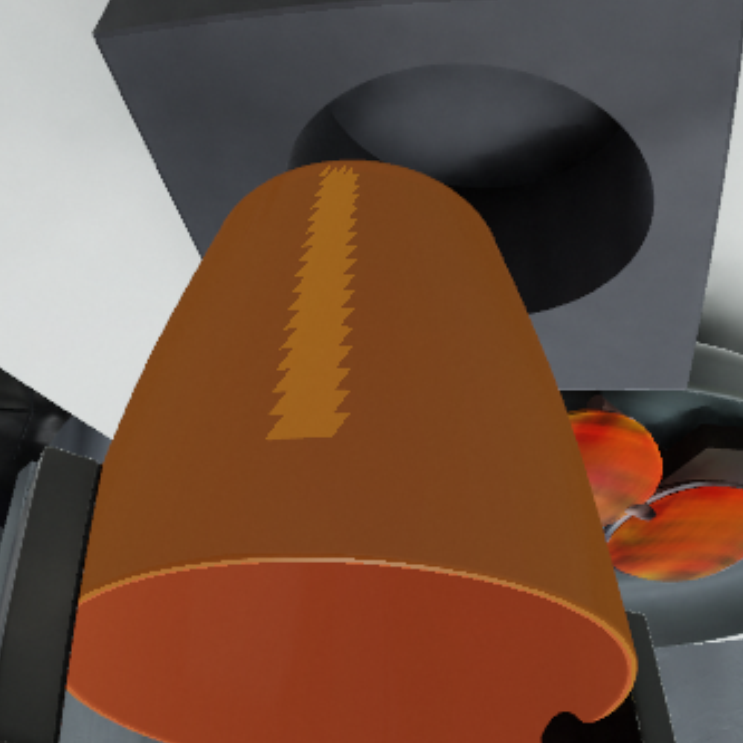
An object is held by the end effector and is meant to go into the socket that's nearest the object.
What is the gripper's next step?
Swing the object's back end 5 degrees left and 8 degrees away from the camera, pivoting on its leading end. Shift the object 19 mm right and 4 mm toward the camera. Then guide it straight in.

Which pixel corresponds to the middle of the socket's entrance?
[467, 209]

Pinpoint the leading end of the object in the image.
[356, 269]

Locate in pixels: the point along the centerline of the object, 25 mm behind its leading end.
[350, 376]

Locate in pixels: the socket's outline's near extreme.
[493, 65]

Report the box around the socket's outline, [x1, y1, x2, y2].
[283, 63, 653, 318]

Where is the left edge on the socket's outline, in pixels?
[282, 189]

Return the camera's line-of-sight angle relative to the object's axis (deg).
44 degrees

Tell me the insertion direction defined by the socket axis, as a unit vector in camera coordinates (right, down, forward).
[0.09, -0.87, 0.49]

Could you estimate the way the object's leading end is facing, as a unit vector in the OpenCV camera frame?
[0.00, -0.80, 0.60]

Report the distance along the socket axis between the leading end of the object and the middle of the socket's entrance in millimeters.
14 mm

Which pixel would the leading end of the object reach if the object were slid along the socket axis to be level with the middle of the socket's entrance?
[365, 212]
